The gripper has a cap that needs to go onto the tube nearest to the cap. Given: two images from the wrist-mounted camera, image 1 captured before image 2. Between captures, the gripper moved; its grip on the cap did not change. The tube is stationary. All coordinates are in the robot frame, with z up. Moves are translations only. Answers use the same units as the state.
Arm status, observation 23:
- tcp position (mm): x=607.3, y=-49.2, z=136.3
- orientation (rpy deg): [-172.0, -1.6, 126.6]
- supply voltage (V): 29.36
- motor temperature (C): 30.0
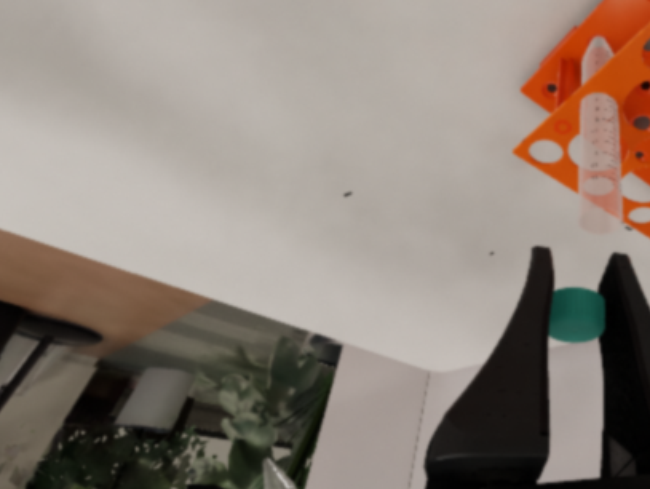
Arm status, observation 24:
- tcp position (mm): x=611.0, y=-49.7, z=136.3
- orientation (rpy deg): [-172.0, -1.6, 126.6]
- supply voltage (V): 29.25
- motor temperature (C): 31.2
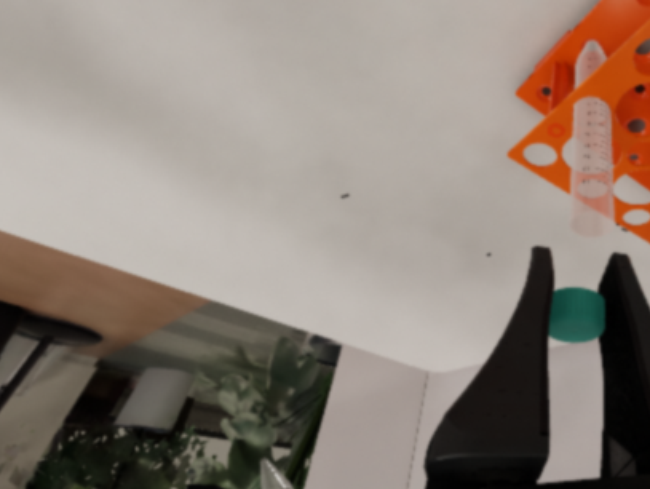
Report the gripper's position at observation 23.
x=607.3, y=-49.2, z=136.3

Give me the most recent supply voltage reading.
29.25 V
